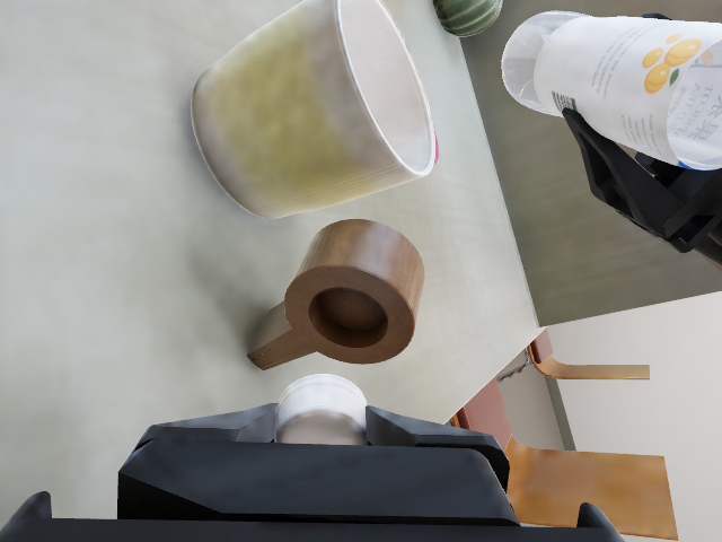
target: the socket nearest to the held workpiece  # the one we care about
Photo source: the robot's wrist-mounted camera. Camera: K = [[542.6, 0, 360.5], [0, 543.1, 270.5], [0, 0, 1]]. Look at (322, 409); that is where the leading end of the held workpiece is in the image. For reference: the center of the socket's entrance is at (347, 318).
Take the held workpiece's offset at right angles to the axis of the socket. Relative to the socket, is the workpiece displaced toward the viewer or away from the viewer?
Away from the viewer
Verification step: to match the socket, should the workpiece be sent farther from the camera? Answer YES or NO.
NO
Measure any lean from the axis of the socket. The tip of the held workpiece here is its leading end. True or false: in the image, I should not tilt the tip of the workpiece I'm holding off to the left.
True
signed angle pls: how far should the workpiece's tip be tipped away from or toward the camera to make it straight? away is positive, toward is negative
-16.9°
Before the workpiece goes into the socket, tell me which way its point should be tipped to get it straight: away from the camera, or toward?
Toward
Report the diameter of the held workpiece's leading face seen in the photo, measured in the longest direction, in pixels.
90 px
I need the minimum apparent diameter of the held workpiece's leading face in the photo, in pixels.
71 px
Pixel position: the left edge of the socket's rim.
(308, 305)
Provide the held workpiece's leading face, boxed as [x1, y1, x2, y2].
[277, 373, 367, 444]
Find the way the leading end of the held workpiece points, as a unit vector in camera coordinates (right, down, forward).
[-0.05, -0.43, 0.90]
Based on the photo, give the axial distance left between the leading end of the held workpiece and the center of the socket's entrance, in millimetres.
36.9 mm
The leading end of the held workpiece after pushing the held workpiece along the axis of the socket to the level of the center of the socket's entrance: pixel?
(347, 335)
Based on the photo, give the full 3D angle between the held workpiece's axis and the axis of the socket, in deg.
20.0°
